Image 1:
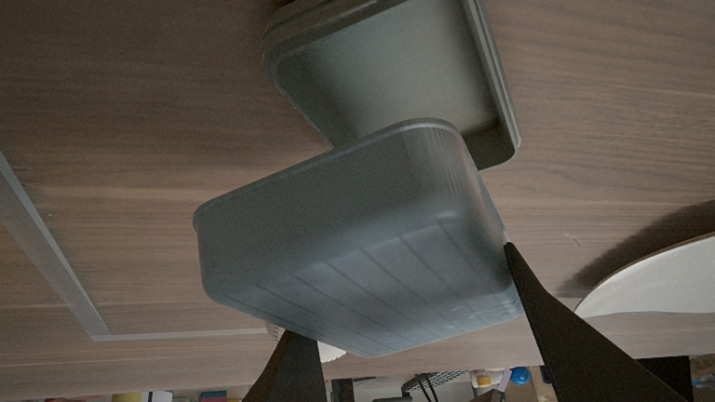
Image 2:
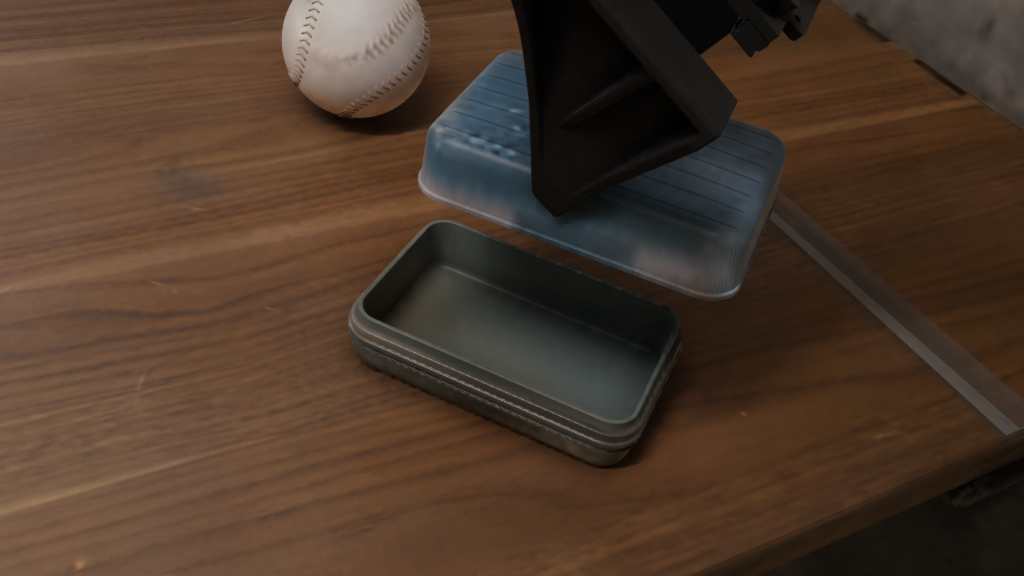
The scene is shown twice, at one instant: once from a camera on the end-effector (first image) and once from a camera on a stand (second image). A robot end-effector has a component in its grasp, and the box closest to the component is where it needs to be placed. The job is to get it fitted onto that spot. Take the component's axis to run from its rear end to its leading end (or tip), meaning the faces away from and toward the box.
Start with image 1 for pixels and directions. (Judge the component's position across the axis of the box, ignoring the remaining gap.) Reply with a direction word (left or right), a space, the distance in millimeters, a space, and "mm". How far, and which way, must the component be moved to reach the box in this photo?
right 18.5 mm
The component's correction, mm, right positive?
18.5 mm
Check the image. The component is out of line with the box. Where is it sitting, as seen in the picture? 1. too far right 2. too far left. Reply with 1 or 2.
2
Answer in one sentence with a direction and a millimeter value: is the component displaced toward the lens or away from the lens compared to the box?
It is displaced 10.1 mm toward the lens.
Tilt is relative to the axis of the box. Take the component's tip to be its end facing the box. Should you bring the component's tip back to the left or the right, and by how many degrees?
The right, 3°
